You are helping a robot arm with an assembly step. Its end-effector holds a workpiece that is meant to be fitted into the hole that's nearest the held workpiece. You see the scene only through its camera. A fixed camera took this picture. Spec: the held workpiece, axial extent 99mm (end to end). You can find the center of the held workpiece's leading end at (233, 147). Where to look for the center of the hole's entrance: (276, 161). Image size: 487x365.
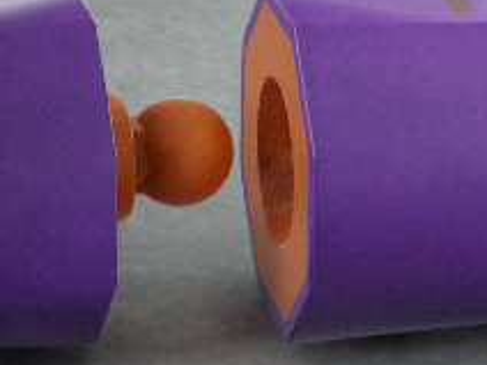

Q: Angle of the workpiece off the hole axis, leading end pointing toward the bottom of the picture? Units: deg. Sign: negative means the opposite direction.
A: -0.2

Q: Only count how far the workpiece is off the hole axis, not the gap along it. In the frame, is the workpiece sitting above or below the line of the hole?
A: Above

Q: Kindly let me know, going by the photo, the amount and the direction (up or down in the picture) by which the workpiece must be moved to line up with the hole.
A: Down, 1.6 mm

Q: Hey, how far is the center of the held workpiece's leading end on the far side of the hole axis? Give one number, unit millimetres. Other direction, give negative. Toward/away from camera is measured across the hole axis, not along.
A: -0.2

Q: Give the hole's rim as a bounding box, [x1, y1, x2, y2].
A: [259, 78, 294, 242]

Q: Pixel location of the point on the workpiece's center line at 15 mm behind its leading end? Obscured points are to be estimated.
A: (84, 159)

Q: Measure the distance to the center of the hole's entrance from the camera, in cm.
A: 71.1 cm

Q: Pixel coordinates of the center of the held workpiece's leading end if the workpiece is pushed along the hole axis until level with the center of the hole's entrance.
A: (275, 144)

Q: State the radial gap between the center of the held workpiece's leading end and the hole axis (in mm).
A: 1.6
